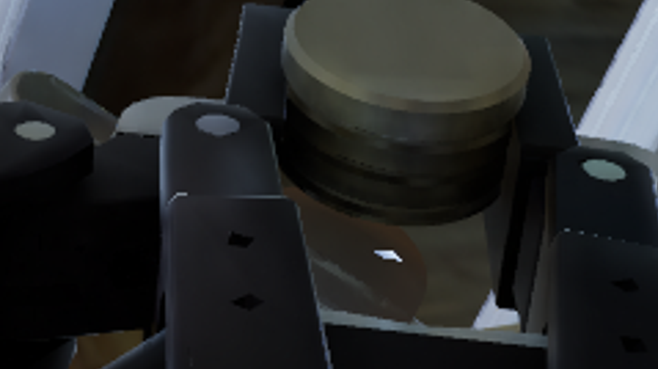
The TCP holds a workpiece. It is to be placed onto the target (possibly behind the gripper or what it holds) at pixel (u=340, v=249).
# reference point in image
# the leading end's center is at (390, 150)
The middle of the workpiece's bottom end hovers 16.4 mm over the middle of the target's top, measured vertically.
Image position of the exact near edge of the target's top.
(314, 305)
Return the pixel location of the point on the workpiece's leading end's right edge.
(507, 183)
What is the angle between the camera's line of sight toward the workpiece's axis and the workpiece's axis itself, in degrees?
56.1 deg
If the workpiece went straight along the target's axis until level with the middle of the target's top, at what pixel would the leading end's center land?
(344, 248)
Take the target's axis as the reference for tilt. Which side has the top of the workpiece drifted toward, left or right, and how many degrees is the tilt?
Left, 13.4°
